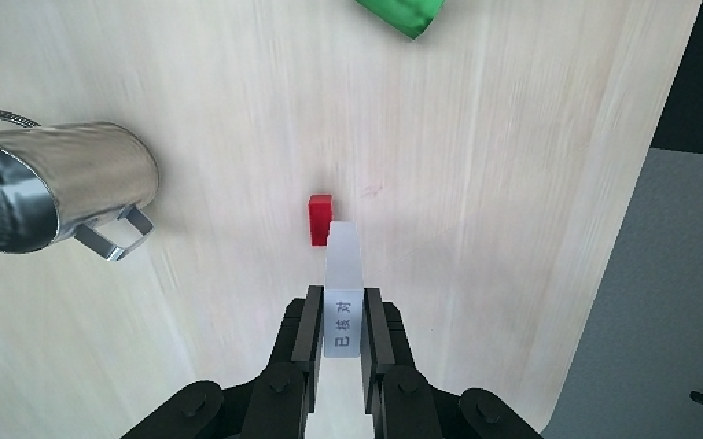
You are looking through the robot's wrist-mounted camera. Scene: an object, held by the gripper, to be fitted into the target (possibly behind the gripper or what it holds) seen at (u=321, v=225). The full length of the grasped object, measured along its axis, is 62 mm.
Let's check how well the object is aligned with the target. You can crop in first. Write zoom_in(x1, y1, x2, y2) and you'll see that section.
zoom_in(250, 140, 450, 340)
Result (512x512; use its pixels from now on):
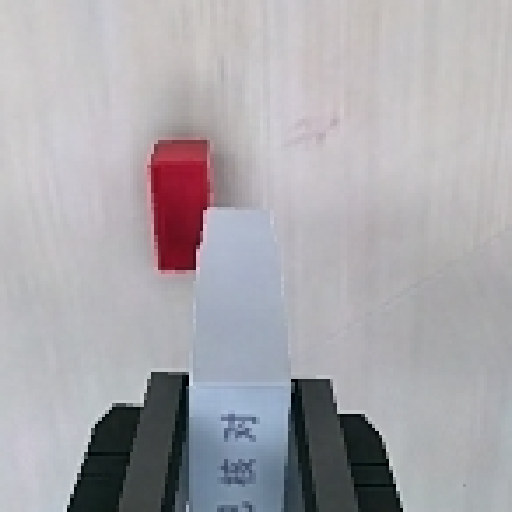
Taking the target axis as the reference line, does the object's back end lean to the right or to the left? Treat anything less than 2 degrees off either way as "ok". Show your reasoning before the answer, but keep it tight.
Leading end at [236, 276]
50 mm back along its center line: [236, 422]
If it were straight, that would be at [240, 421]
The difference has a component of 3.1 px to the left
At about 6.03 px/mm, that's 3.1 / 6.03 = 0.5 mm
Its back end leans asin(0.5 / 50) = 1° that way, so its leading end points to the right
So: ok
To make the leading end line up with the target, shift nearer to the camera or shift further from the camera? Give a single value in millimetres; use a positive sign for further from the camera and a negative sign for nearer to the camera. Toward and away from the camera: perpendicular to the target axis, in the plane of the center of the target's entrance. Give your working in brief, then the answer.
Leading end at [236, 276], target at [181, 218]
Gap along the axis ≈ 53.0 mm
Pushed straight in, it lands at [234, 193]
Its miss has a component of 28.9 px nearer to the camera
Scale that way ≈ 3.01 px/mm
Offset = 28.9 / 3.01 = 9.6 mm
So: 9.6
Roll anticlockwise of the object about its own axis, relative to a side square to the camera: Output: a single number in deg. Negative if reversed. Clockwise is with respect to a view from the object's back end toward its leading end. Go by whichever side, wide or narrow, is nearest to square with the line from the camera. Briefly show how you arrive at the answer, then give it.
Across its leading end, its midline runs from [204, 276] to [268, 277]
Square to the camera, that would run from [204, 276] to [268, 276]
So it's rolled about 2° clockwise
So: -2
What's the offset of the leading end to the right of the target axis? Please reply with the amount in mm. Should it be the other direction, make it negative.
15.6
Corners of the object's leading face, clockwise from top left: [205, 207], [272, 209], [265, 339], [204, 338]
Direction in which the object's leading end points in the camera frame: [-0.03, -0.39, 0.92]
